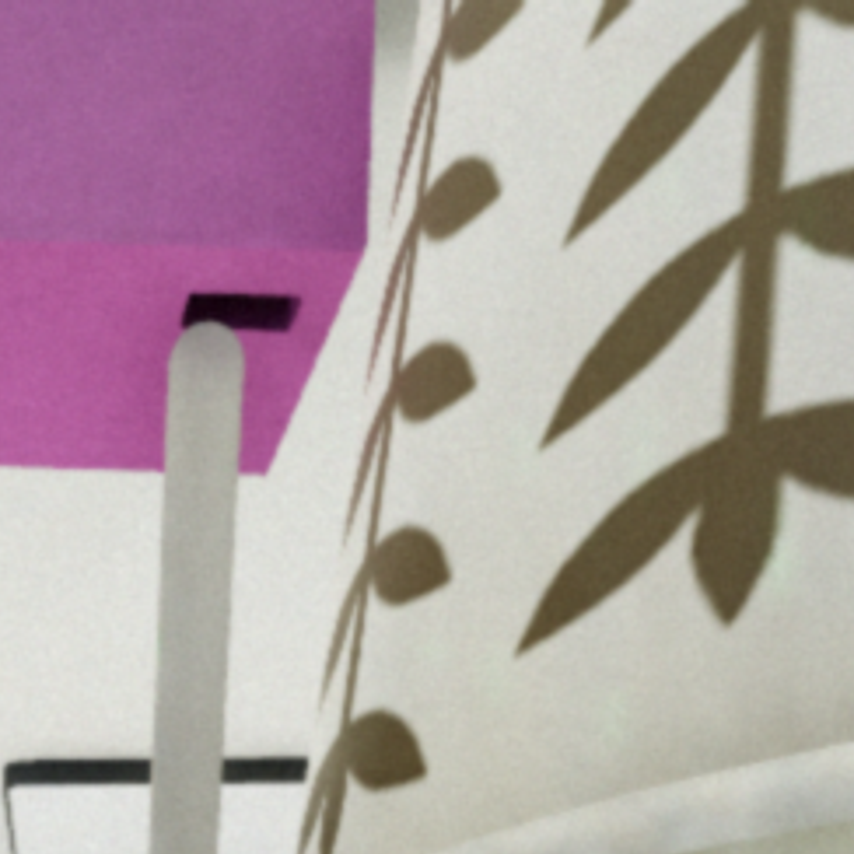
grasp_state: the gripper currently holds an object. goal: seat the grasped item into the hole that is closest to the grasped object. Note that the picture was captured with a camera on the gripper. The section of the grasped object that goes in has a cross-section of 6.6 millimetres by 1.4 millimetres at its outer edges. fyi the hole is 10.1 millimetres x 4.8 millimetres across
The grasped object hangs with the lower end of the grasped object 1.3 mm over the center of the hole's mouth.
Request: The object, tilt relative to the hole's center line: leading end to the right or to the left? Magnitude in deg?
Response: 1 degree right

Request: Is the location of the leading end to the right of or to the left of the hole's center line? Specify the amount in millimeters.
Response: 3 mm left
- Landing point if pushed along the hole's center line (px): [208, 308]
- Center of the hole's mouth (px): [240, 312]

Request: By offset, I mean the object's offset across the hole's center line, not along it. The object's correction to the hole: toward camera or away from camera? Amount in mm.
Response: Away from camera, 1 mm.
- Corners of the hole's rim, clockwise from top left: [189, 292], [304, 296], [289, 331], [179, 328]

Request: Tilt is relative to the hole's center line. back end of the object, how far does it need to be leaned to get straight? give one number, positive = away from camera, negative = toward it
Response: -14°

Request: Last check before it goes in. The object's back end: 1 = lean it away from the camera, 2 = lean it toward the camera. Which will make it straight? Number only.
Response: 2
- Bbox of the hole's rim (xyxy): [179, 292, 304, 331]
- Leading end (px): [208, 323]
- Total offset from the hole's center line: 3 mm
